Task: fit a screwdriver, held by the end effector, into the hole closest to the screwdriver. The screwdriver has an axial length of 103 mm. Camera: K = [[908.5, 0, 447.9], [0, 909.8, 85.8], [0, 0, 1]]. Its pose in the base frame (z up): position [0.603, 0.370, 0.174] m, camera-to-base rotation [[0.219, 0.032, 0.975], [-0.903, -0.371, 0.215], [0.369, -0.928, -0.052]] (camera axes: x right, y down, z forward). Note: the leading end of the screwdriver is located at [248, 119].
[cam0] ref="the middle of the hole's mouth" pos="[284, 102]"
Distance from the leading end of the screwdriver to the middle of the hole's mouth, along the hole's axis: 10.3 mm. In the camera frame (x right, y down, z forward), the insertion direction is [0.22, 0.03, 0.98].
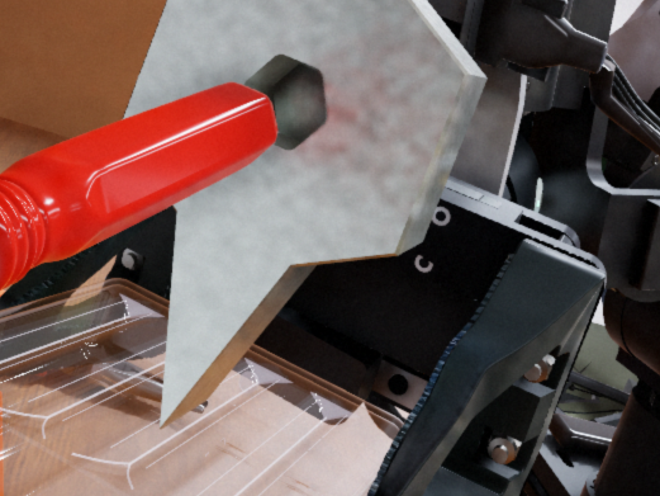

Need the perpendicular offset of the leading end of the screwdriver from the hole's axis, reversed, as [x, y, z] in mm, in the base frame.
[0.0, -0.1, 2.8]

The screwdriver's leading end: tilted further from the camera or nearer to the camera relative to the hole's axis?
nearer

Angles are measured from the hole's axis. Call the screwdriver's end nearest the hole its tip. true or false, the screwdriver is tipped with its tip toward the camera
true

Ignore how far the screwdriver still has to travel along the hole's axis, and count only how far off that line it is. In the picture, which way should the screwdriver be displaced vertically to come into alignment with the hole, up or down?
Up

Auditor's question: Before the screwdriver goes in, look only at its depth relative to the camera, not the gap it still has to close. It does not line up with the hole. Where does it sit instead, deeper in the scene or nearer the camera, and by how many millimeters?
Deeper in the scene, 1.1 mm

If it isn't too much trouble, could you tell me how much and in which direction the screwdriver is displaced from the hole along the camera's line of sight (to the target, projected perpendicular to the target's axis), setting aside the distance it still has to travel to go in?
1.1 mm away from the camera

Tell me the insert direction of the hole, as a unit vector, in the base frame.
[1.00, 0.00, 0.00]

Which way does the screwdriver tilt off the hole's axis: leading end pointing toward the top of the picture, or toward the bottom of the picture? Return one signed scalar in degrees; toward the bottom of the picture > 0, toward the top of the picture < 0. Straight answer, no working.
-12.1

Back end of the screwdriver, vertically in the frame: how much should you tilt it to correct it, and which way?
12.1°, up

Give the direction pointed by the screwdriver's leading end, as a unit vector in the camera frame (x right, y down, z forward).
[0.28, -0.18, 0.94]

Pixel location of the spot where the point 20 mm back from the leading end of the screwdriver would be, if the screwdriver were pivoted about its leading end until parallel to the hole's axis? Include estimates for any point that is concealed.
[175, 119]

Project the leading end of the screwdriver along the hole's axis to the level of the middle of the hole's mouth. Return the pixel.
[277, 119]
